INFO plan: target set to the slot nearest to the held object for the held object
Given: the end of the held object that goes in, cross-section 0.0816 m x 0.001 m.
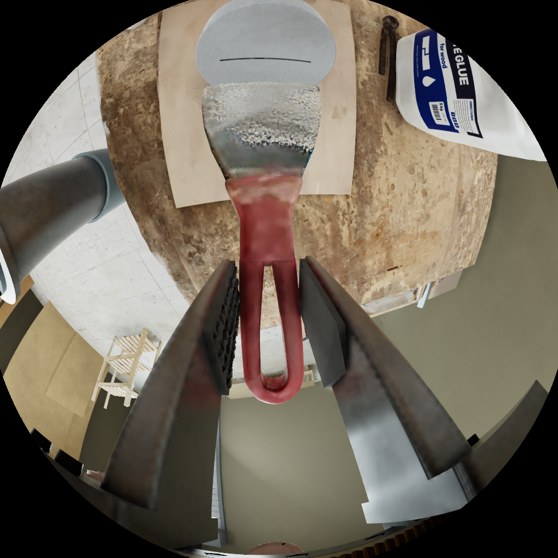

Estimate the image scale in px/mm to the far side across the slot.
0.8
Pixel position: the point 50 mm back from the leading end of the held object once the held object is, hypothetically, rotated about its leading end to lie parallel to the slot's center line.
(262, 130)
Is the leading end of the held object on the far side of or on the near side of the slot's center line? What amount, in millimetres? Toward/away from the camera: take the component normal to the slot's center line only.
near side, 14.0 mm
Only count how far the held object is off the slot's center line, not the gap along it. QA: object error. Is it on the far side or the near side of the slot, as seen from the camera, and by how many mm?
Near side, 14.0 mm
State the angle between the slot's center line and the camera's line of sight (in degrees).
32°
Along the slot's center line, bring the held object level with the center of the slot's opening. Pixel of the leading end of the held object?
(261, 47)
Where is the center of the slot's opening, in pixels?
(266, 58)
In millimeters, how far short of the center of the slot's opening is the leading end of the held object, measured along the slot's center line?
58.9 mm
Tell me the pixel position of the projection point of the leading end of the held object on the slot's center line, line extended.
(267, 94)
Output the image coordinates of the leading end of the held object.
(261, 81)
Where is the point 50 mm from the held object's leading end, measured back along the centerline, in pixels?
(262, 127)
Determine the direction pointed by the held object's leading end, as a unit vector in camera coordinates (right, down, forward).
[-0.05, -1.00, 0.00]
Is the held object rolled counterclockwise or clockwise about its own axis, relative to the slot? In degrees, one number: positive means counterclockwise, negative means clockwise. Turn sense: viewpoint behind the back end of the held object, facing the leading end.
1
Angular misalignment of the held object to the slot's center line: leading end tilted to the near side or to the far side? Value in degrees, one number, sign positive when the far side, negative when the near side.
4
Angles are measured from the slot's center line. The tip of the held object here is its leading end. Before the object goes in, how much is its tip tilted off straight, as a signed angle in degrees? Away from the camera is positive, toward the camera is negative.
+4°
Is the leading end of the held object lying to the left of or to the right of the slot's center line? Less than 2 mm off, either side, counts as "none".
left
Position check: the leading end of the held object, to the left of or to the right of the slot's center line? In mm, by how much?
left, 4.1 mm
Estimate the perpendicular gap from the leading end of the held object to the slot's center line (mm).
14.6 mm
